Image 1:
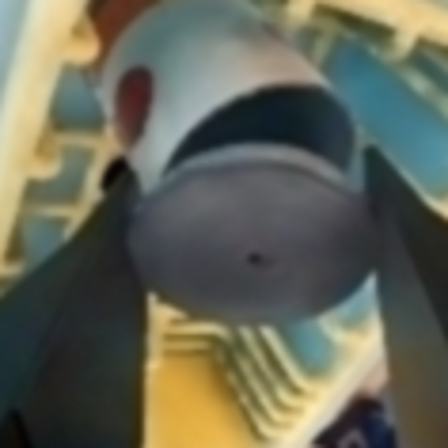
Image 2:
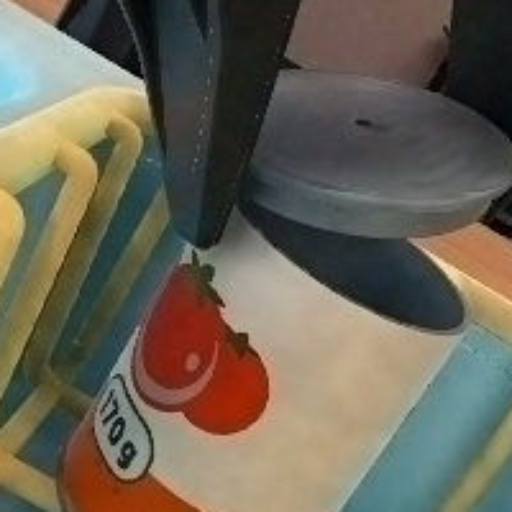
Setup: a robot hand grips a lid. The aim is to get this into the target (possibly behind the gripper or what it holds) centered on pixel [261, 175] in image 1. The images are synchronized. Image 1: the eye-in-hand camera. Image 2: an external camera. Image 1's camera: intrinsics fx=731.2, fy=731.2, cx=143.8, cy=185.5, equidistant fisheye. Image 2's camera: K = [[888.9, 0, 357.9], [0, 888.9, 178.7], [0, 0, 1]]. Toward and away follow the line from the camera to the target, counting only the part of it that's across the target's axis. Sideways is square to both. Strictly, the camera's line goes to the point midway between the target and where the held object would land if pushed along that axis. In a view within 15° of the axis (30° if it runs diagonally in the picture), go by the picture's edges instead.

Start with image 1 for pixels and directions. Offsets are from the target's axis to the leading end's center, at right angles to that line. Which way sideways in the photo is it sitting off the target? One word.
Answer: left

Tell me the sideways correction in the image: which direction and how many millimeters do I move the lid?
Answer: Right, 6.6 mm

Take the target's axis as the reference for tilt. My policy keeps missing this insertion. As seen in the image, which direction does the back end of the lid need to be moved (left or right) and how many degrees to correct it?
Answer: Right, 22 degrees

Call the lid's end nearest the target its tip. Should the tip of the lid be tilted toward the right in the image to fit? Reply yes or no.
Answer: no

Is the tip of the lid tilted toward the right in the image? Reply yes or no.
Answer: yes
